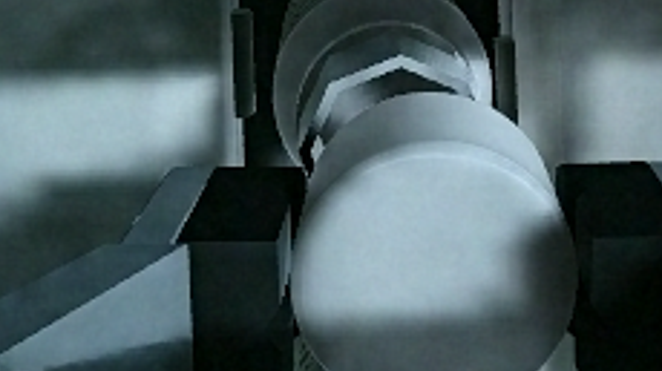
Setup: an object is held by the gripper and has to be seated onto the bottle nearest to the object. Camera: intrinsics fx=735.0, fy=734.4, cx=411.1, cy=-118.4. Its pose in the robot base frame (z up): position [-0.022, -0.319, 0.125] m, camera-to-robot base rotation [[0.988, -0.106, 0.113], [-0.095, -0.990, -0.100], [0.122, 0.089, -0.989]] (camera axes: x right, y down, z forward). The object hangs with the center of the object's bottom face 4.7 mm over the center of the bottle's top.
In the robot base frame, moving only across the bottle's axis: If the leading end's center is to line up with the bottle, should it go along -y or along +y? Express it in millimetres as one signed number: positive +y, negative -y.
5.7

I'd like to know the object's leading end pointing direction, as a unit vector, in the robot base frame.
[0.11, 0.01, -0.99]

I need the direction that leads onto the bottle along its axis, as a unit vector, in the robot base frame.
[0.00, 0.00, -1.00]

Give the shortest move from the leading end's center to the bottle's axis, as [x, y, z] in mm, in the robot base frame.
[-2.8, 5.7, 0.0]

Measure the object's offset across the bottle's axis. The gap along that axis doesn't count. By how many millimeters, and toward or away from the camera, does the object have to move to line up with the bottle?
6.0 mm toward the camera.

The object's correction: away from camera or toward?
Toward the camera.

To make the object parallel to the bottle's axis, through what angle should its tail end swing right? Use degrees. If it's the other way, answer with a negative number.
6

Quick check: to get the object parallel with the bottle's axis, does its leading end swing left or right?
Left
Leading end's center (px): (429, 209)
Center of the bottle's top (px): (397, 150)
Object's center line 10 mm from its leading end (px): (432, 261)
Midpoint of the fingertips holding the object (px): (430, 215)
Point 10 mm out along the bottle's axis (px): (406, 191)
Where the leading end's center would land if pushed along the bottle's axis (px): (423, 190)
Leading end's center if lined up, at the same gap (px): (401, 168)
